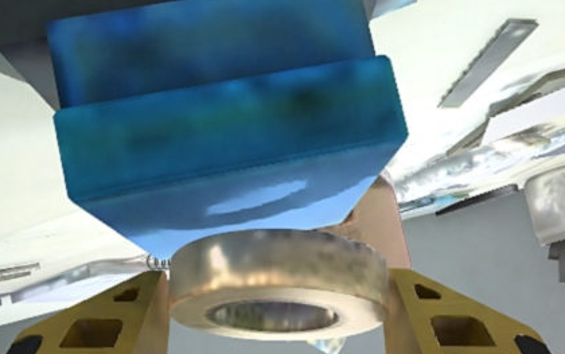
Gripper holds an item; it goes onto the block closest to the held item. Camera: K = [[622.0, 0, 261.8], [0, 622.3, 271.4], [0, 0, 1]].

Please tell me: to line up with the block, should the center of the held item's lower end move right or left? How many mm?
Left, 5.2 mm

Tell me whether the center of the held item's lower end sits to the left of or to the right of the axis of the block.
Right

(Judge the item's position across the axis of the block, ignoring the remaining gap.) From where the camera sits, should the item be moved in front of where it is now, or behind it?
behind

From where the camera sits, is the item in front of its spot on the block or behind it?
in front

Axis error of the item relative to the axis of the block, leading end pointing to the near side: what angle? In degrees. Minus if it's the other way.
-13

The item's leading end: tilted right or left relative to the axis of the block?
Right
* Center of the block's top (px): x=247, y=216
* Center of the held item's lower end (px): x=278, y=268
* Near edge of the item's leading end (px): x=278, y=227
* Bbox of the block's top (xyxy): [69, 133, 416, 263]
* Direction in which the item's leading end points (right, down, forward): [0.03, -0.95, 0.31]
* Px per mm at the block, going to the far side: 0.7
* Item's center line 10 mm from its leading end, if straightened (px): x=286, y=306
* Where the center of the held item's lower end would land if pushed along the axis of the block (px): x=264, y=205
